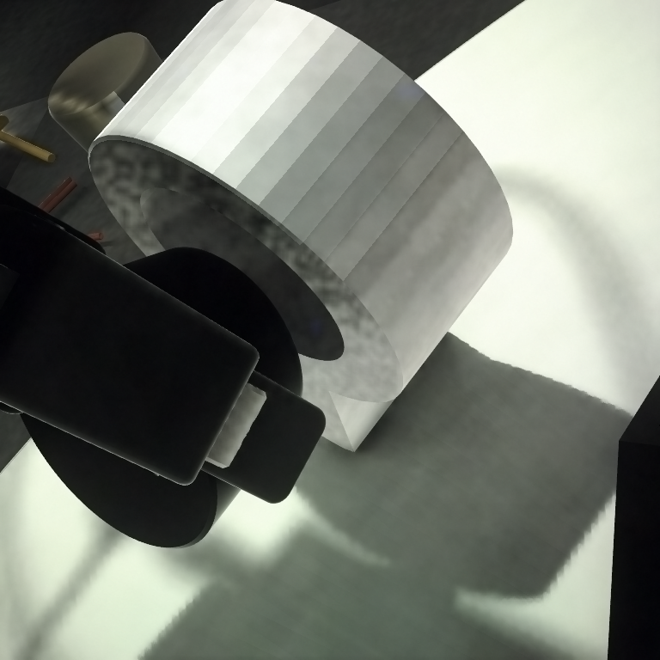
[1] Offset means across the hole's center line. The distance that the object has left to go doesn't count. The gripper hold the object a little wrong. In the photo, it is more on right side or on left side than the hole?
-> Right side
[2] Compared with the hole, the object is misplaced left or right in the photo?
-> Right
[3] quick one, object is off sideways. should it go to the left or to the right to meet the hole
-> to the left
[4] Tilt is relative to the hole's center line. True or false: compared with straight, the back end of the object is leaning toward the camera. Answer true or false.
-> true
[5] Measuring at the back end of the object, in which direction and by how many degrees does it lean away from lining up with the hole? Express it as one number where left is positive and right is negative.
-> +12°
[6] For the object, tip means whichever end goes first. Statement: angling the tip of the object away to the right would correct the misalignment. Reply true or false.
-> false
